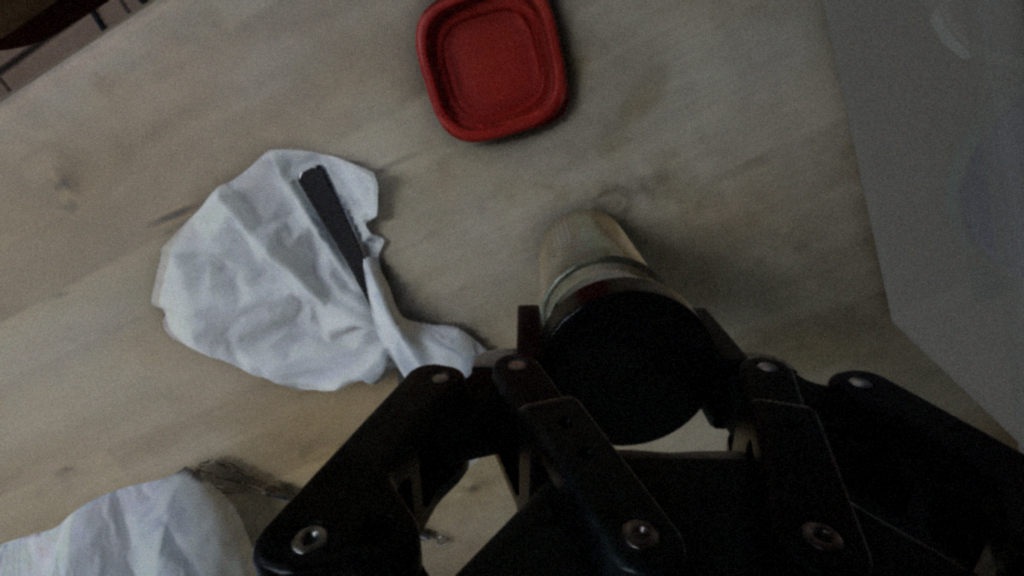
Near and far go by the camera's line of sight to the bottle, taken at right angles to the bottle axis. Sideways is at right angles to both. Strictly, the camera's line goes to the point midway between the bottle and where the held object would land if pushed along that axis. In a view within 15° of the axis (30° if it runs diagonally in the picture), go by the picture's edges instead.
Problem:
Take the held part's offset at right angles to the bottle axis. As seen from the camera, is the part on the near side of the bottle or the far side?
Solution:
near
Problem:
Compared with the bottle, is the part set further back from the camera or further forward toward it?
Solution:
Further forward
